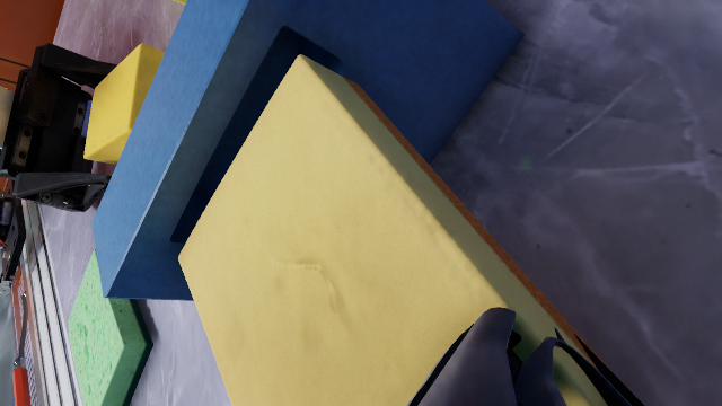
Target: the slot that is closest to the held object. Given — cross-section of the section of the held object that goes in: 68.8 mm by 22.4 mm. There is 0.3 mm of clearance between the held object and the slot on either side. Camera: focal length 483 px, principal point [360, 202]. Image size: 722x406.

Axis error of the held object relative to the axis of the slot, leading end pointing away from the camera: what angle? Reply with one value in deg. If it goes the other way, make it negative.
-5
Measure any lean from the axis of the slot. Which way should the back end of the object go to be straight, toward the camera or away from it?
Toward the camera, by 5°.
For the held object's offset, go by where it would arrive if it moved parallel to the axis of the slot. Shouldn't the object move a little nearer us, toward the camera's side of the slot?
Yes
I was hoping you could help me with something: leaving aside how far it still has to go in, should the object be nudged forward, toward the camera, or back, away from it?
forward
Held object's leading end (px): [263, 171]
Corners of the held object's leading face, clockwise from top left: [294, 49], [361, 79], [242, 259], [174, 256]
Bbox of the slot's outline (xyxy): [167, 24, 351, 249]
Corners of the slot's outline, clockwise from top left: [279, 24], [351, 60], [238, 249], [167, 241]
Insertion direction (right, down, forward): [-0.45, -0.62, 0.64]
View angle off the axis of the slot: 39°
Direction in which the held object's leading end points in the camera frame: [-0.48, -0.67, 0.57]
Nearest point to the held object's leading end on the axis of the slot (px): [262, 165]
